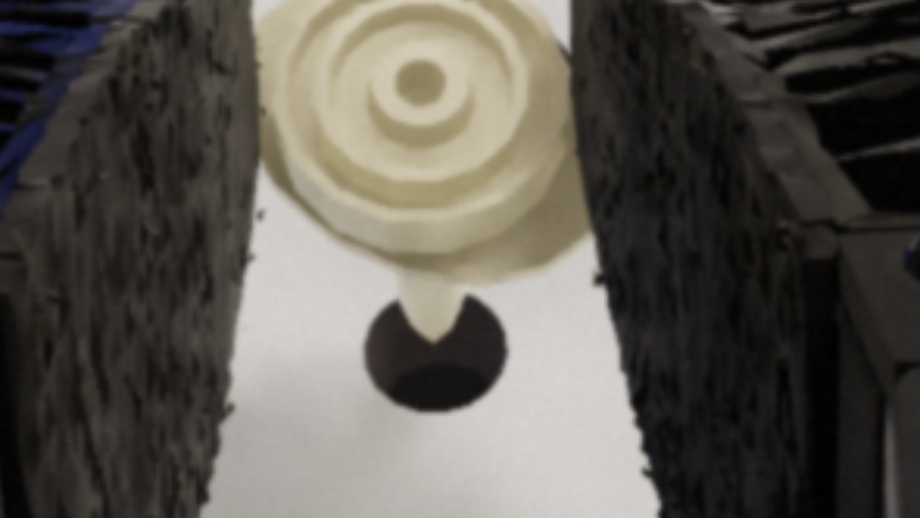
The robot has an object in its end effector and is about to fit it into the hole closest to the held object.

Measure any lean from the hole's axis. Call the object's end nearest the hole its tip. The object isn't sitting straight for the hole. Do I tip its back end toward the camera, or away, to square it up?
Away

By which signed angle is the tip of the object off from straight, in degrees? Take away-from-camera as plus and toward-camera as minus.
+8°
